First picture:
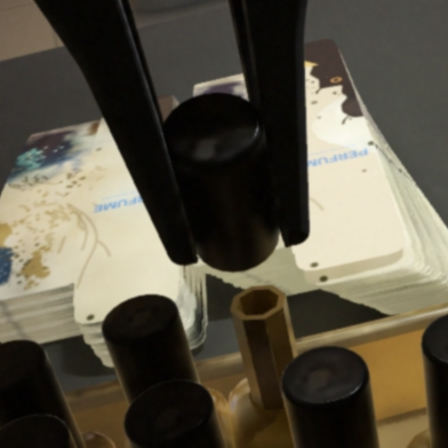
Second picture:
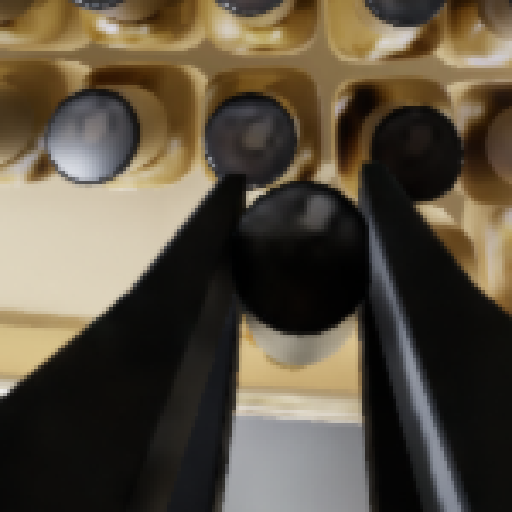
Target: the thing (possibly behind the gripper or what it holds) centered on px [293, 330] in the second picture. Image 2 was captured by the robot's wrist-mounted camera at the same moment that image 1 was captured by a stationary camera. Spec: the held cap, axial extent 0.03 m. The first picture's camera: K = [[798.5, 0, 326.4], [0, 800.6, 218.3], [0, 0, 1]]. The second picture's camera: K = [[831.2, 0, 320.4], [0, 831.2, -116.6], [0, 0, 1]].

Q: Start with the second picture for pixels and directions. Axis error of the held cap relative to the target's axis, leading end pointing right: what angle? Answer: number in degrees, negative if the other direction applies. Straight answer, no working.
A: -1
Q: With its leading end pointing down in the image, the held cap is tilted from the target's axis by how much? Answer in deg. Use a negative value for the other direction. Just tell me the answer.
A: 22
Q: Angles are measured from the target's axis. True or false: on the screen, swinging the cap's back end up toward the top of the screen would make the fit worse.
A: True
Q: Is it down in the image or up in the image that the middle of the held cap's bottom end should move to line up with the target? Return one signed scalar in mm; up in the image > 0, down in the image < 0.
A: -9.9
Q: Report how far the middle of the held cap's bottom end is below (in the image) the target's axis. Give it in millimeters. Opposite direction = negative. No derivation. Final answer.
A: -9.9
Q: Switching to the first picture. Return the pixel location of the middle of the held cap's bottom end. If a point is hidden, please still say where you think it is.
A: (237, 237)
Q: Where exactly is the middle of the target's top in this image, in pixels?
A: (257, 302)
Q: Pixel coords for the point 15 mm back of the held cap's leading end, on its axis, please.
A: (225, 186)
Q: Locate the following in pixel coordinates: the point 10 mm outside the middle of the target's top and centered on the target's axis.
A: (248, 262)
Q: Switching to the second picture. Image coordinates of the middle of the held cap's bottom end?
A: (301, 300)
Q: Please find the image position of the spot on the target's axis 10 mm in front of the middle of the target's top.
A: (291, 350)
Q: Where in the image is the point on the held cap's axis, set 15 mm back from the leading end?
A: (301, 278)
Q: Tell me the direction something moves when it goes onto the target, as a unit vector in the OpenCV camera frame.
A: [-0.01, 0.23, 0.97]
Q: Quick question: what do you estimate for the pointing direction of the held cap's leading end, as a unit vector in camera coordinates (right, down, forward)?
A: [-0.02, 0.58, 0.81]
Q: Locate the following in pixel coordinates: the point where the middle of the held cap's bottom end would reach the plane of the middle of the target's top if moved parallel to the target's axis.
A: (302, 264)
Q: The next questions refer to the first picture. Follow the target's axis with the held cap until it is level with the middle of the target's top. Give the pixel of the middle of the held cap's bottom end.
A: (259, 333)
